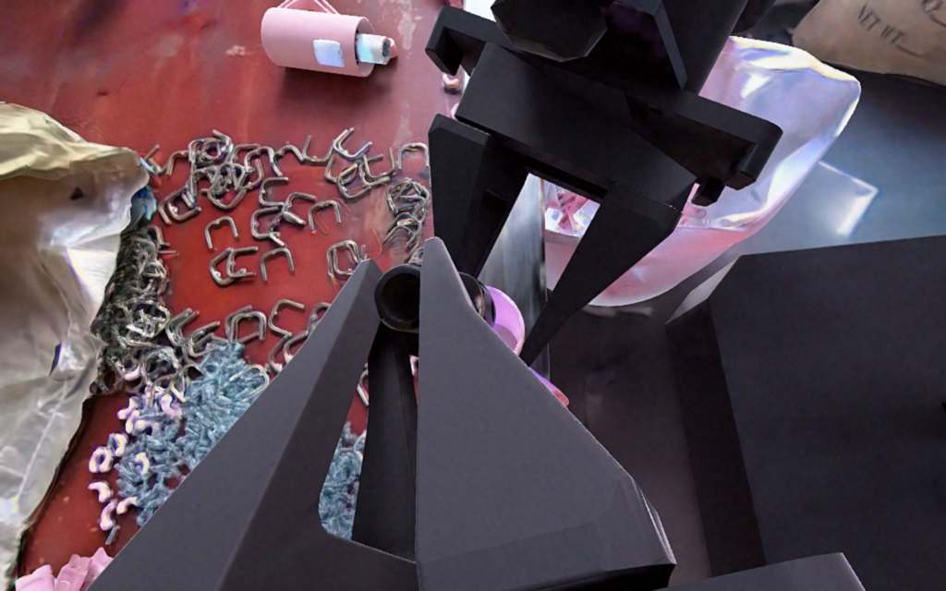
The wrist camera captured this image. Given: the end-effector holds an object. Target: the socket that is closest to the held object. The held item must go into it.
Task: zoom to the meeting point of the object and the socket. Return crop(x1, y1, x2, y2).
crop(350, 210, 550, 410)
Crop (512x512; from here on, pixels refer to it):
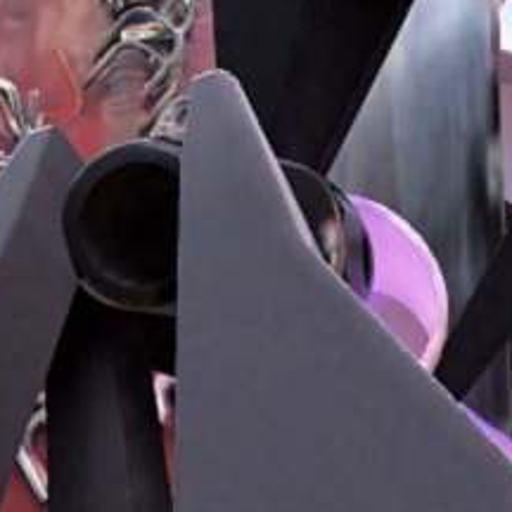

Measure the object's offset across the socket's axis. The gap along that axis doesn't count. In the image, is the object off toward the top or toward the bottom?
Top

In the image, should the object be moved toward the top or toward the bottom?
Bottom

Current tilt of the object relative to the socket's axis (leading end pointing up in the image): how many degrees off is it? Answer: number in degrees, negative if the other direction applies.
8

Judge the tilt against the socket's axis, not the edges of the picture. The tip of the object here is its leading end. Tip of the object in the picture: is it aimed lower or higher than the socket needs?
higher

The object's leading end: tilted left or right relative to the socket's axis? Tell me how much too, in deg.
Right, 4°

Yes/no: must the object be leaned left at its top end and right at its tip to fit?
no
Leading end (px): (269, 269)
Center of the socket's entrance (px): (327, 307)
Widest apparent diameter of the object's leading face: 213 px
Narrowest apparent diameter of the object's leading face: 206 px
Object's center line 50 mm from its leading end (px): (149, 227)
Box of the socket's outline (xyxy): [221, 204, 434, 414]
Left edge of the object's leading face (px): (166, 272)
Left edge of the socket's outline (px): (220, 309)
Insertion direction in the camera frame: [0.11, 0.26, 0.96]
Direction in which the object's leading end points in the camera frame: [0.17, 0.12, 0.98]
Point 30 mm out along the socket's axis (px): (299, 255)

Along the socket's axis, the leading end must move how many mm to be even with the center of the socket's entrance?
Hard to tell from nearly end-on: roughly 0 to 8 mm. A side view would settle it.
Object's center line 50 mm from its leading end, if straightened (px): (185, 145)
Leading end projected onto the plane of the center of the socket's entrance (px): (273, 276)
